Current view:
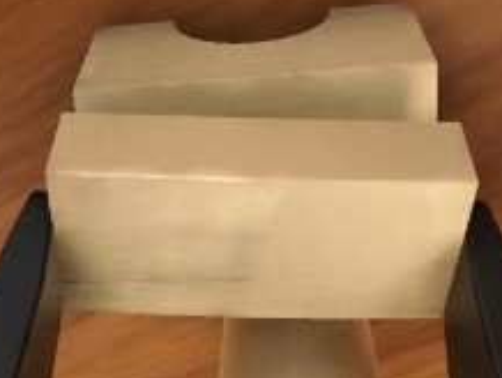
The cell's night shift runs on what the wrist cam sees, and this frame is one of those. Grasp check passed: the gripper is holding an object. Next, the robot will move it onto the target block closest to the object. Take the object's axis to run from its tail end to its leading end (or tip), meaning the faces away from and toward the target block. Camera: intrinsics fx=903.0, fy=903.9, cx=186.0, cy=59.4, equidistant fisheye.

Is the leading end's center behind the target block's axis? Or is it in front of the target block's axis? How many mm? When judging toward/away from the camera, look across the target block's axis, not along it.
in front, 0.5 mm

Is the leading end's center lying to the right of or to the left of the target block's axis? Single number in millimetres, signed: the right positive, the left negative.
-0.3

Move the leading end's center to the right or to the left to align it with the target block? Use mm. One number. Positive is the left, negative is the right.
-0.3

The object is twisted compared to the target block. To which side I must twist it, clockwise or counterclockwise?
Counterclockwise

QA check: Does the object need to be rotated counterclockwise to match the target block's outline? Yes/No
Yes

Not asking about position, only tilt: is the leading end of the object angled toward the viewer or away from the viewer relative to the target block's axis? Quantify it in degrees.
toward, 9.4 degrees

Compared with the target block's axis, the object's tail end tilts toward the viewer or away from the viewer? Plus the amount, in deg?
away, 9.4 degrees

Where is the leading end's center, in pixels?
(258, 190)

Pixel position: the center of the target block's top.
(259, 155)

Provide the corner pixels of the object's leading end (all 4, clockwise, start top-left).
(61, 110), (461, 120), (429, 256), (76, 248)

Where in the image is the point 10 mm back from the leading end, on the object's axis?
(259, 234)

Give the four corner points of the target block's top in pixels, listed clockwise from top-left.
(68, 90), (438, 60), (436, 214), (97, 238)

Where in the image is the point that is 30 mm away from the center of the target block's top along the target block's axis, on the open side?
(262, 261)

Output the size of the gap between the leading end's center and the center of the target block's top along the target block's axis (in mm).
11.8 mm

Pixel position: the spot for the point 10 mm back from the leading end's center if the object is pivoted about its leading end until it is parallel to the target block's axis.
(259, 226)

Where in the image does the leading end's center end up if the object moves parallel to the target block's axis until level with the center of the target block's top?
(257, 153)

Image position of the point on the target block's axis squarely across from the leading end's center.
(260, 192)
